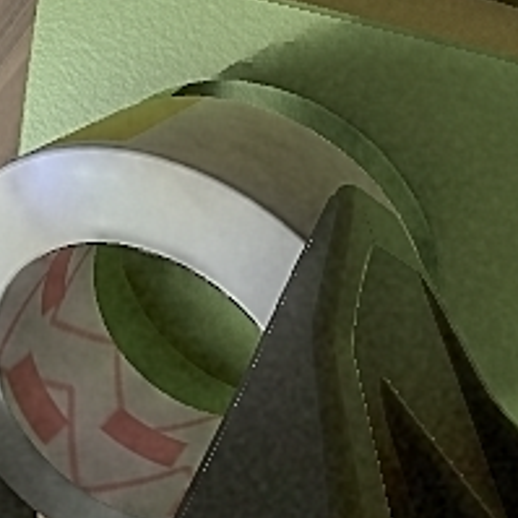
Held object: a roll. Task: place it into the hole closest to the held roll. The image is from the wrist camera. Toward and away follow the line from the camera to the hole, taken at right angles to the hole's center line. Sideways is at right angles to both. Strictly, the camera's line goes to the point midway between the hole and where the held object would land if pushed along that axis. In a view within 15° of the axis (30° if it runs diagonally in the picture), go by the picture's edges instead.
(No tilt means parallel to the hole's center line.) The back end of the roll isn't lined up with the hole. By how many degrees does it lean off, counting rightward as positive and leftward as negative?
+3°
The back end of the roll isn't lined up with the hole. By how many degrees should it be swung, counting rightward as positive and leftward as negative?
-3°
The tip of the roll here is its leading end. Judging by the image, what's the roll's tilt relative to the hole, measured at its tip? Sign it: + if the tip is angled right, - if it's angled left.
-3°
